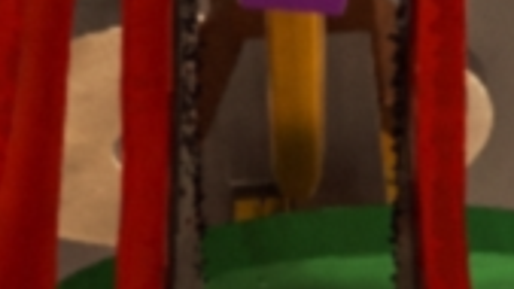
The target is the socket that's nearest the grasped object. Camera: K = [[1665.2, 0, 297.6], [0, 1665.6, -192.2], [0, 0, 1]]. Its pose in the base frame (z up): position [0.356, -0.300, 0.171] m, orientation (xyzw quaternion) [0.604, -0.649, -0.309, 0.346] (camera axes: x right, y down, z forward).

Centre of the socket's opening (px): [261, 208]
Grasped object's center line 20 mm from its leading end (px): [296, 73]
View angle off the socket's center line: 21°
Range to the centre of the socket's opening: 17.9 cm
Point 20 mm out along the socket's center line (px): [258, 129]
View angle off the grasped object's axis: 30°
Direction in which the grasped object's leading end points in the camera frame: [0.01, 0.68, 0.74]
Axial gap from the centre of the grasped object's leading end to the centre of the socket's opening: 2.5 mm
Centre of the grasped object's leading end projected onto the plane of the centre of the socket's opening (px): [298, 190]
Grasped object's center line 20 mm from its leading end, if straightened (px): [300, 98]

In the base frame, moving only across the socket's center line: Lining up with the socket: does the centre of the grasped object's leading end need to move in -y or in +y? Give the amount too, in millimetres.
4.0 mm +y

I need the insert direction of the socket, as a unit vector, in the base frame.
[-1.00, 0.04, 0.00]

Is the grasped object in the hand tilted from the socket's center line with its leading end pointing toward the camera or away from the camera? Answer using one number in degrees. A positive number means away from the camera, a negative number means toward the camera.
-8

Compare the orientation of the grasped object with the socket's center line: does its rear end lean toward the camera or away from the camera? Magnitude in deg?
8° away

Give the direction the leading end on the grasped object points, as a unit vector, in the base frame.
[-0.99, 0.03, 0.13]

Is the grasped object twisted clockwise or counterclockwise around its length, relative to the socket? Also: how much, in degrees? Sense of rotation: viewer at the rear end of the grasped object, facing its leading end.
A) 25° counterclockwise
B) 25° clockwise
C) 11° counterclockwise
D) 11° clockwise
D

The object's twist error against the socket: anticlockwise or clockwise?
The twist error is clockwise.

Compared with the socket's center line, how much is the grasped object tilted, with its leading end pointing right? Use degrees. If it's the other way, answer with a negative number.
1

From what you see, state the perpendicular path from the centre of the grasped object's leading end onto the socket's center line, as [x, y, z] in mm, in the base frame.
[0.2, 4.0, 1.7]

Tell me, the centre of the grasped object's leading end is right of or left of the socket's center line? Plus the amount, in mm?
3.9 mm right

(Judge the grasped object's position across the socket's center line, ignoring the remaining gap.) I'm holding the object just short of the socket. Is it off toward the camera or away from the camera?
It's off away from the camera.

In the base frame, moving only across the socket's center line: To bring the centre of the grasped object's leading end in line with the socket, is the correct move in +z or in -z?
+z
